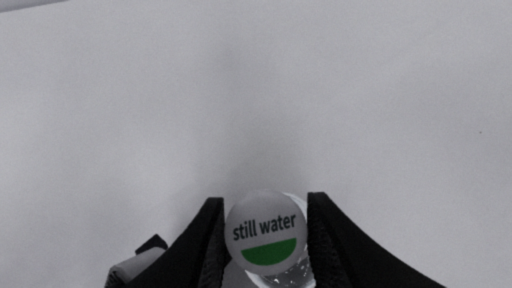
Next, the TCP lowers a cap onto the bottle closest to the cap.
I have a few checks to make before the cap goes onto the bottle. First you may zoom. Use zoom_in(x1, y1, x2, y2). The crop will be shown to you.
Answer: zoom_in(190, 98, 380, 288)
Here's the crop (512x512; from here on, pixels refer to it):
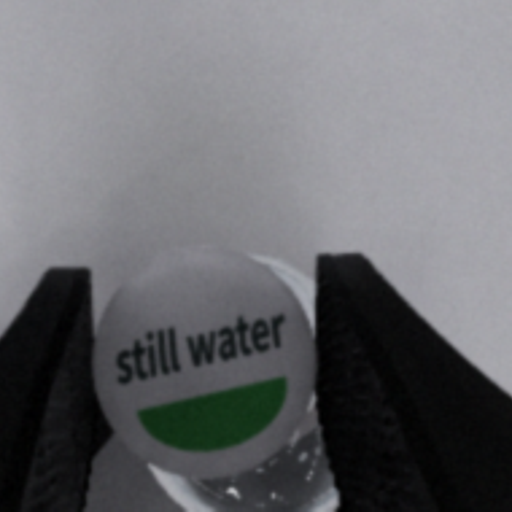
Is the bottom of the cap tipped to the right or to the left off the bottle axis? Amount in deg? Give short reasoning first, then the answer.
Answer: Bottom at x=202, y=352
10 mm back along its center line: x=204, y=359
If it were straight, that would be at x=197, y=339
The difference has a component of 6.9 px to the right
At about 7.22 px/mm, that's 6.9 / 7.22 = 1.0 mm
Its upper end leans asin(1.0 / 10) = 6° that way, so its bottom points to the left
Final answer: Left, 6 degrees
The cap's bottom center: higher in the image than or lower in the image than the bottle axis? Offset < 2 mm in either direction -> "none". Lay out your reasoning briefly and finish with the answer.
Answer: Bottom at x=202, y=352, bottle at x=248, y=331
Gap along the axis ≈ 5.5 mm
Pushed straight on, it lands at x=204, y=358
Its miss has a component of 26.4 px toward the bottom of the picture
Scale that way ≈ 6.53 px/mm
Offset = 26.4 / 6.53 = 4.0 mm
Final answer: Lower
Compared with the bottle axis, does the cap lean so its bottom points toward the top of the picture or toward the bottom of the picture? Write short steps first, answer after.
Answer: Bottom at x=202, y=352
10 mm back along its center line: x=204, y=359
If it were straight, that would be at x=197, y=339
The difference has a component of 19.9 px toward the bottom of the picture
At about 7.38 px/mm, that's 19.9 / 7.38 = 2.7 mm
Its upper end leans asin(2.7 / 10) = 16° that way, so its bottom points toward the top of the picture
Final answer: Up
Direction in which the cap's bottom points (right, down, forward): [0.00, 0.16, 0.99]
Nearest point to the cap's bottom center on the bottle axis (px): x=247, y=324
